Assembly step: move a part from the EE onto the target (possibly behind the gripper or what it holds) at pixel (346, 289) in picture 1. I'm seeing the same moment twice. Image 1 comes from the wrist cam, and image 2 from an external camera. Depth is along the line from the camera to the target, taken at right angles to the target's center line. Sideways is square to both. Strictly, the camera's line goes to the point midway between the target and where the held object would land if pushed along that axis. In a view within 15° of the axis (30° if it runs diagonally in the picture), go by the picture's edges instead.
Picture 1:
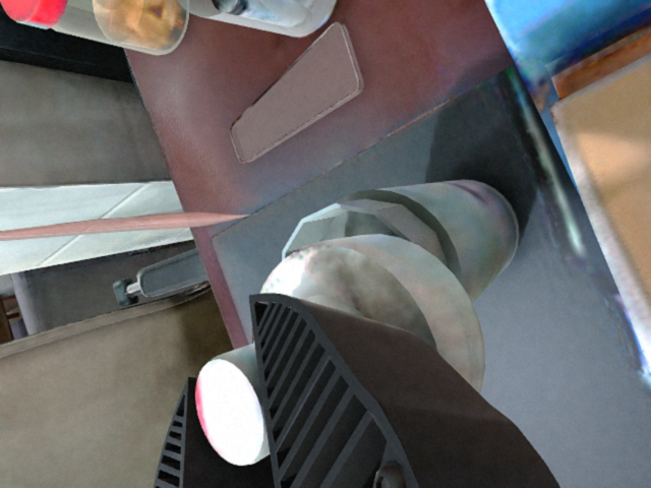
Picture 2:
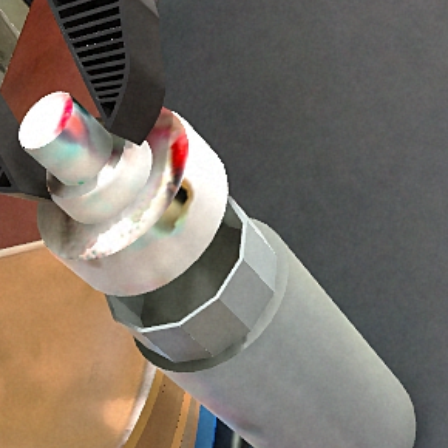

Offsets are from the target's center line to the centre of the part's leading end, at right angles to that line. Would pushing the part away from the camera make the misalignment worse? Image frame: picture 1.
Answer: No
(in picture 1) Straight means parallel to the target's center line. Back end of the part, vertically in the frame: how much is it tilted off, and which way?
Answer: 7°, up
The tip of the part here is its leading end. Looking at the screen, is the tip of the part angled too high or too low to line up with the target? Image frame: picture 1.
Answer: Too low
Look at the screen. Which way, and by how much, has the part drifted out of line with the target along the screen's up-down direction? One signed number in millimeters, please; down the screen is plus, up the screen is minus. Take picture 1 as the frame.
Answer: +17.6 mm
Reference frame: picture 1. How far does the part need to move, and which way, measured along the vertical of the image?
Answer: 17.6 mm toward the top
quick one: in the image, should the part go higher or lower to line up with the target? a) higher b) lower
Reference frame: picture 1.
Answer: a
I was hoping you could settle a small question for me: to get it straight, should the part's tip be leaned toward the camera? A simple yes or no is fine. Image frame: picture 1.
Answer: No
